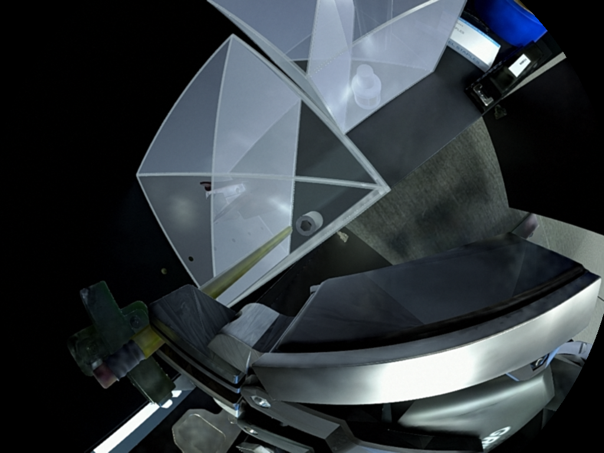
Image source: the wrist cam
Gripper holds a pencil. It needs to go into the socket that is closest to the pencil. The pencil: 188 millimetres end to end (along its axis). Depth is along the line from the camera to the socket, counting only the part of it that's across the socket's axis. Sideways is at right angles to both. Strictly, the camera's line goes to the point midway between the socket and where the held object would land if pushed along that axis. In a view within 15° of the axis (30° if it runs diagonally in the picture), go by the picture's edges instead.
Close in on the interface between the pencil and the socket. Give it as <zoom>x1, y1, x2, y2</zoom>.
<zoom>240, 190, 340, 290</zoom>
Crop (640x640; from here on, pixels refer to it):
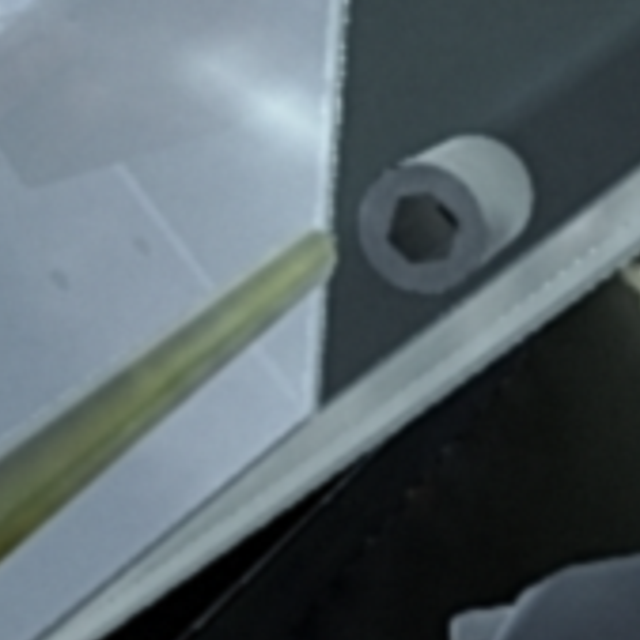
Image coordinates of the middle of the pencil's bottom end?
(334, 236)
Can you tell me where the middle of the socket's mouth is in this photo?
(420, 228)
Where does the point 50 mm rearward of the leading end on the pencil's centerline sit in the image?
(209, 332)
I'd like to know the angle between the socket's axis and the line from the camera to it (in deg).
21°
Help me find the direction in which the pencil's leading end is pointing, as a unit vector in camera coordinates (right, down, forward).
[0.25, -0.22, 0.94]
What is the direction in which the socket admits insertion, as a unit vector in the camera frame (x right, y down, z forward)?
[0.31, -0.19, 0.93]
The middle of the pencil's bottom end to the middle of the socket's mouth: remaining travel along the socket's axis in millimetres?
33 mm
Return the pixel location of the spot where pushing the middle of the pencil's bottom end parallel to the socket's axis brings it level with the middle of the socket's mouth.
(403, 199)
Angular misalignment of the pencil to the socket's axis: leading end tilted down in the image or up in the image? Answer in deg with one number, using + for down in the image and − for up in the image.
-3
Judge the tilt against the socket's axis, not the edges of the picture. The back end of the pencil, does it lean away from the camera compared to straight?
No
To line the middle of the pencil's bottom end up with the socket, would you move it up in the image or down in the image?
Down
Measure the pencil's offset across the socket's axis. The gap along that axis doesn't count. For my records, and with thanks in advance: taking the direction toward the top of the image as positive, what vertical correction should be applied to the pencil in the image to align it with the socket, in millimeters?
-6 mm
